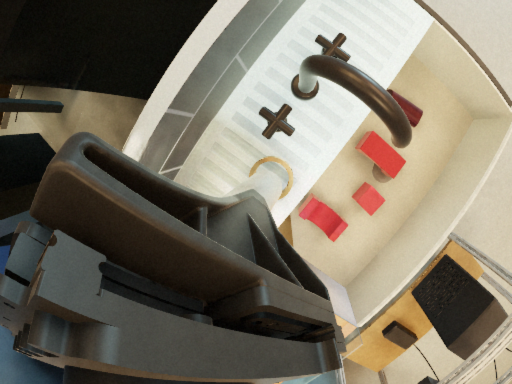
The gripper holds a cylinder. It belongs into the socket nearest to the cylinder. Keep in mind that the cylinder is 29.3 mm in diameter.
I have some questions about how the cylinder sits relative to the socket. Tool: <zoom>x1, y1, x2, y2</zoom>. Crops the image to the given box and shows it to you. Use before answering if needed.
<zoom>230, 120, 330, 220</zoom>
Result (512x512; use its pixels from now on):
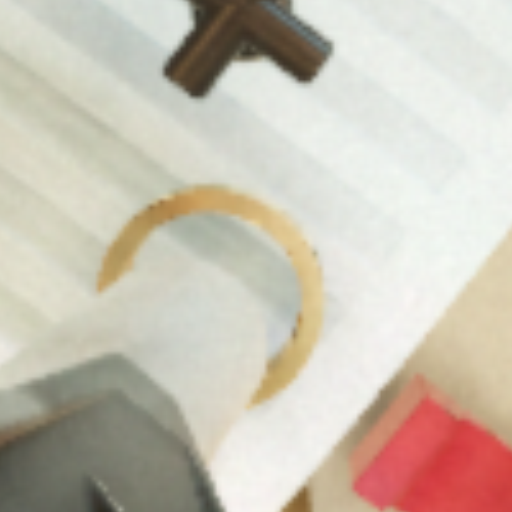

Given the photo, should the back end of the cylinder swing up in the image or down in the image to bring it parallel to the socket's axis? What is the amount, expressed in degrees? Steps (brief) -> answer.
Leading end at (181, 343)
10 mm back along its center line: (167, 358)
If it were straight, that would be at (175, 355)
The difference has a component of 3.9 px down in the image
At about 6.18 px/mm, that's 3.9 / 6.18 = 0.6 mm
Its back end leans asin(0.6 / 10) = 3° that way, so its leading end points up in the image
=> up, 3 degrees

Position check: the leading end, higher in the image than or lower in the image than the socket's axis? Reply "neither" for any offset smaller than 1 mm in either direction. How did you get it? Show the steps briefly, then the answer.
Leading end at (181, 343), socket at (209, 303)
Gap along the axis ≈ 14.5 mm
Pushed straight in, it lands at (189, 328)
Its miss has a component of 24.9 px down in the image
Scale that way ≈ 5.59 px/mm
Offset = 24.9 / 5.59 = 4.5 mm
=> lower

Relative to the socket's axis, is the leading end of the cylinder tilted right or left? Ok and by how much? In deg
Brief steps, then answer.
Leading end at (181, 343)
10 mm back along its center line: (167, 358)
If it were straight, that would be at (175, 355)
The difference has a component of 8.6 px left
At about 6.28 px/mm, that's 8.6 / 6.28 = 1.4 mm
Its back end leans asin(1.4 / 10) = 8° that way, so its leading end points right
=> right, 8 degrees

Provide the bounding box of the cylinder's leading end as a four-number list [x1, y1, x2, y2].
[97, 256, 268, 427]

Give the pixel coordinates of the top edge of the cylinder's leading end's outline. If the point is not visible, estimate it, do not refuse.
(180, 256)

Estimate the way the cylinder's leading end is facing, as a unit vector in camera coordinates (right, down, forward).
[0.27, -0.26, 0.93]

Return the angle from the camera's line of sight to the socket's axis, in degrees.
10 degrees

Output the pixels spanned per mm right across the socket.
5.7
